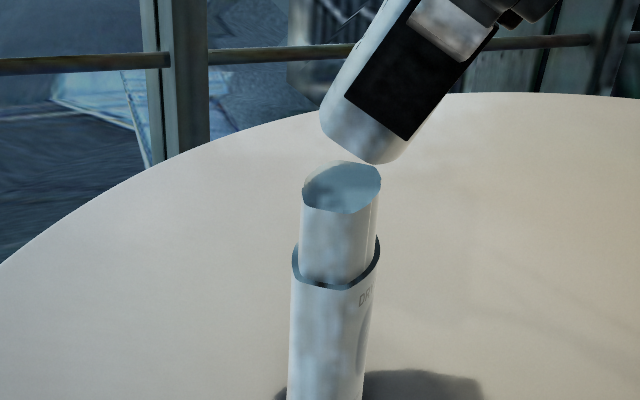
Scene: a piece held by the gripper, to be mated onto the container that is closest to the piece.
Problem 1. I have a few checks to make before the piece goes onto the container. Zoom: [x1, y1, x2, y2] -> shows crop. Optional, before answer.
[270, 60, 450, 240]
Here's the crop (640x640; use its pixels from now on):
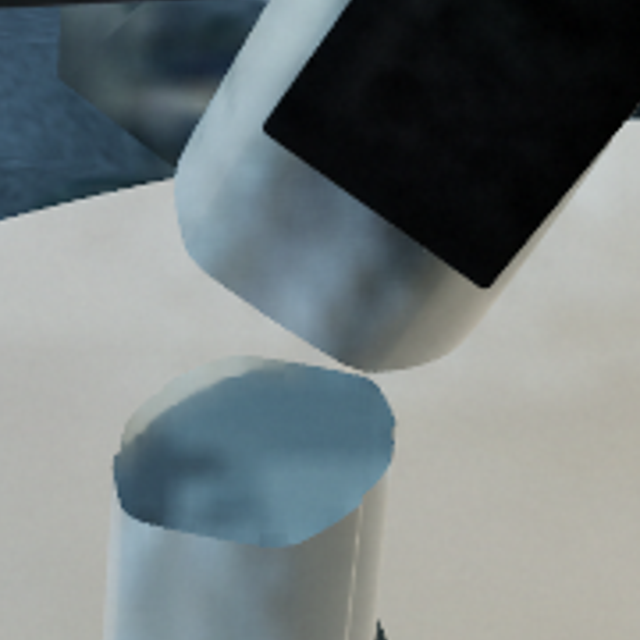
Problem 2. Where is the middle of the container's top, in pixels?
x=258, y=439
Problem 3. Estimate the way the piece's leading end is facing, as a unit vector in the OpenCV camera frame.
[-0.48, 0.72, 0.49]
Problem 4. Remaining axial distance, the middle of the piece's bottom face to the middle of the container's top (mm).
20.9 mm
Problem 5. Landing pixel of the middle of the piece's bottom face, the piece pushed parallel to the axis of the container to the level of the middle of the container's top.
x=311, y=442
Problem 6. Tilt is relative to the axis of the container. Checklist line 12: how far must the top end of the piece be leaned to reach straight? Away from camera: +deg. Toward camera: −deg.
3°
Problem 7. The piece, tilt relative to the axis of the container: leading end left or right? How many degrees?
26° left
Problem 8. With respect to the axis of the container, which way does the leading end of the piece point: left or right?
Left
